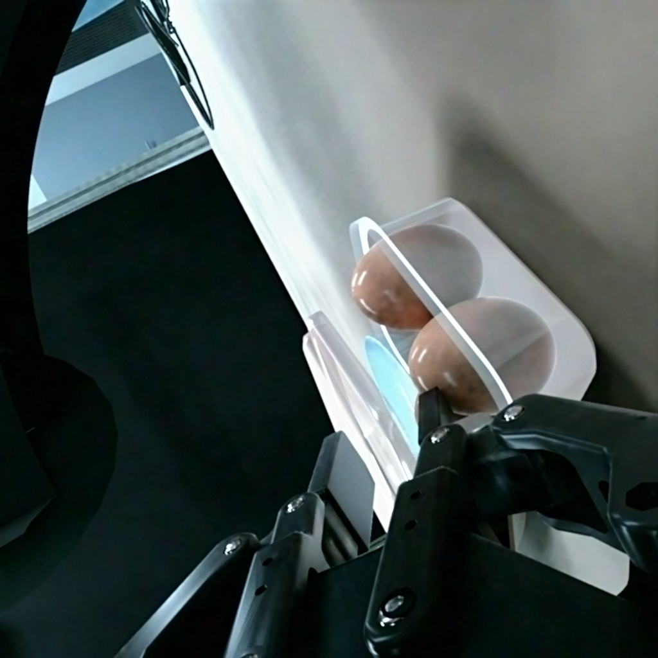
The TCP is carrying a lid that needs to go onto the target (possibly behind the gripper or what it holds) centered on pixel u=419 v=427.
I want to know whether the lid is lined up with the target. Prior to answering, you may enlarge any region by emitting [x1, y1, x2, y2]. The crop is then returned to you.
[200, 258, 600, 658]
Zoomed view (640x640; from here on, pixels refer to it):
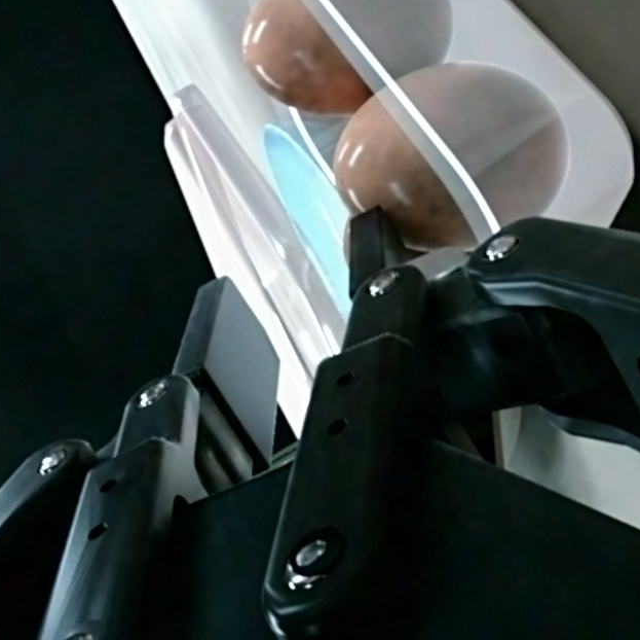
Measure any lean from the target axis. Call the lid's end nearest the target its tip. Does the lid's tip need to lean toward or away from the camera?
It needs to lean toward the camera.
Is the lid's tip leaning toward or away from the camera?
It's leaning away from the camera.
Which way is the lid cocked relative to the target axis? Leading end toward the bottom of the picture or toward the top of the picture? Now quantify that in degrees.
down, 3.2°
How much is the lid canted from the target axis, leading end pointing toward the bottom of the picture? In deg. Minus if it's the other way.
3.2
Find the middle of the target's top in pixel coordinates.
(351, 271)
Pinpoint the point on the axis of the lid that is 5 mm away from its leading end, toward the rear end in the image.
(278, 313)
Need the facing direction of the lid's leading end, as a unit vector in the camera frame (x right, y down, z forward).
[0.90, -0.41, 0.13]
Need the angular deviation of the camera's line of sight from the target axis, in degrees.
81.0°
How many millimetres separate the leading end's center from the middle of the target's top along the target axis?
16 mm
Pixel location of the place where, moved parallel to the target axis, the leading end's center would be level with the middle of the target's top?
(352, 272)
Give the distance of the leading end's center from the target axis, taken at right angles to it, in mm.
0 mm
